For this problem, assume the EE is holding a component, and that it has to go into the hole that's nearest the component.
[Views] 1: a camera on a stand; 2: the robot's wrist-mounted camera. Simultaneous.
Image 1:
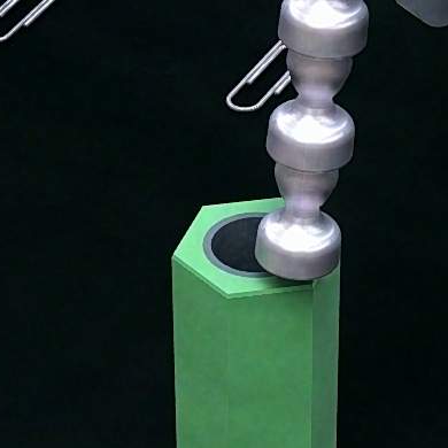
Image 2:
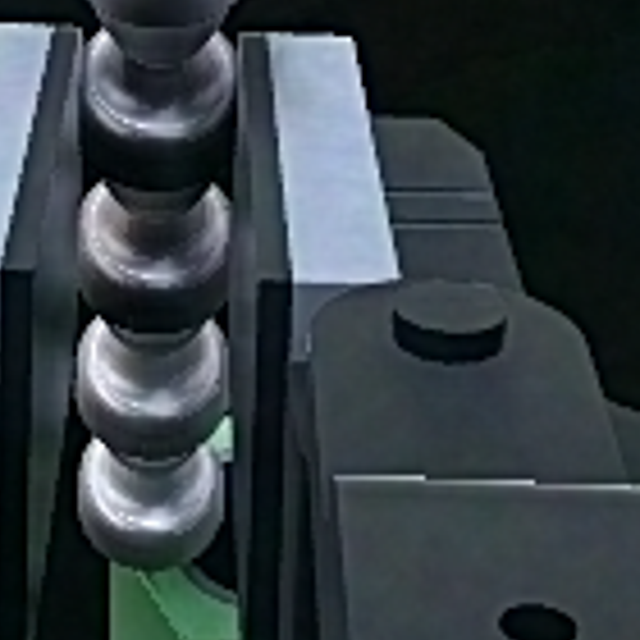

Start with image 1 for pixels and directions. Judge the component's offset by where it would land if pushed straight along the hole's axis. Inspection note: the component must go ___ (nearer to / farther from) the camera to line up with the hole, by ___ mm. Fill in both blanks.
Farther from, 6.1 mm
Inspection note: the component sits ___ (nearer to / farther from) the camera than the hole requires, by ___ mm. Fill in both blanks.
Nearer to, 6.1 mm
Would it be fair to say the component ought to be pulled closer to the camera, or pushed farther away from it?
pushed
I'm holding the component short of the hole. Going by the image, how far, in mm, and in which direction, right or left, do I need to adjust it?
5.1 mm, left
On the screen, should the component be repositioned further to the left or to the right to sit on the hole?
It should be repositioned further to the left.
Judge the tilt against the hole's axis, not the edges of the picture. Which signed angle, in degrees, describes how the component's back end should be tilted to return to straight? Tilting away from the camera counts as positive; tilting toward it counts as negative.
-4.1°
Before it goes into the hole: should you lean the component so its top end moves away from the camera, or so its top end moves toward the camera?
toward
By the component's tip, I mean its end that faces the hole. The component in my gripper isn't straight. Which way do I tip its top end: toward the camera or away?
Toward the camera.
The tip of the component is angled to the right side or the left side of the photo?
It is angled to the left side.
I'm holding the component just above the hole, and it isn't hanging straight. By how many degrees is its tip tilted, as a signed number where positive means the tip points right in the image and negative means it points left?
-5.1°
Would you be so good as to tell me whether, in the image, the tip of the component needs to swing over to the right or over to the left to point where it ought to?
It needs to swing 5.1° over to the right.
